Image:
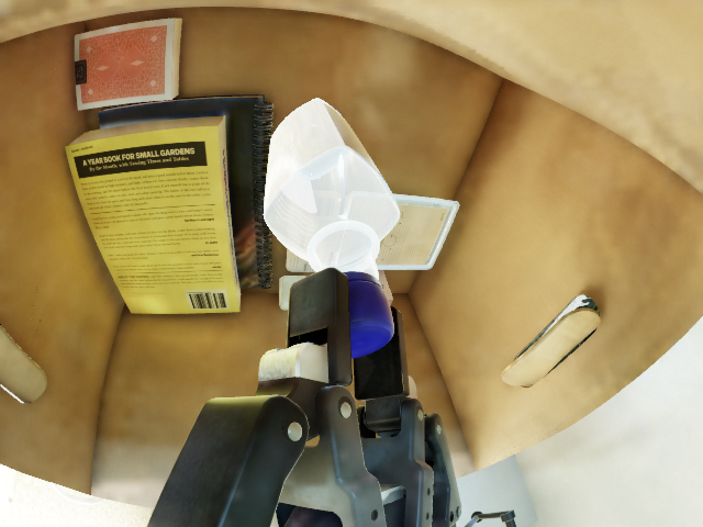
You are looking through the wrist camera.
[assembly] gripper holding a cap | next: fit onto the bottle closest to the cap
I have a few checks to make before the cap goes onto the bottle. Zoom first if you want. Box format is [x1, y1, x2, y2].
[280, 240, 420, 380]
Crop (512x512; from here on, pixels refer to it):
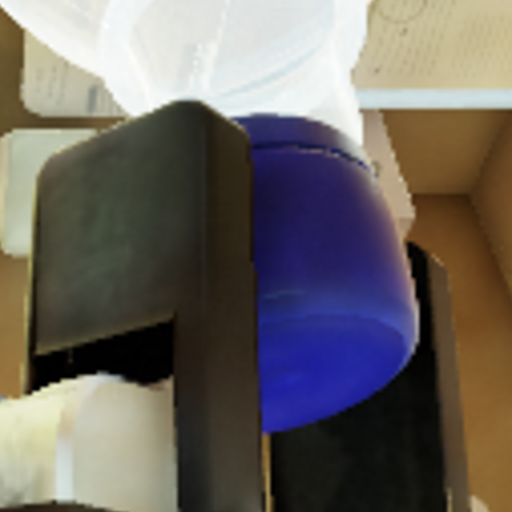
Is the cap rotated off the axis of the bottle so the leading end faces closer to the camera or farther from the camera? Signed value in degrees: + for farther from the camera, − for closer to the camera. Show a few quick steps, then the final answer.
Leading end at [234, 199]
20 mm back along its center line: [276, 362]
If it were straight, that would be at [271, 352]
The difference has a component of 11.5 px farther from the camera
At about 5.38 px/mm, that's 11.5 / 5.38 = 2.1 mm
Its back end leans asin(2.1 / 20) = 6° that way, so its leading end points closer to the camera
Final answer: -6
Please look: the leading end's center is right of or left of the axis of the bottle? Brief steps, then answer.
Leading end at [234, 199], bottle at [264, 149]
Gap along the axis ≈ 5.3 mm
Pushed straight on, it lands at [226, 163]
Its miss has a component of 40.2 px left
Scale that way ≈ 9.03 px/mm
Offset = 40.2 / 9.03 = 4.5 mm
Final answer: left
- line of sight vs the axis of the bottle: 48°
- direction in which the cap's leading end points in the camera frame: [-0.21, -0.74, 0.64]
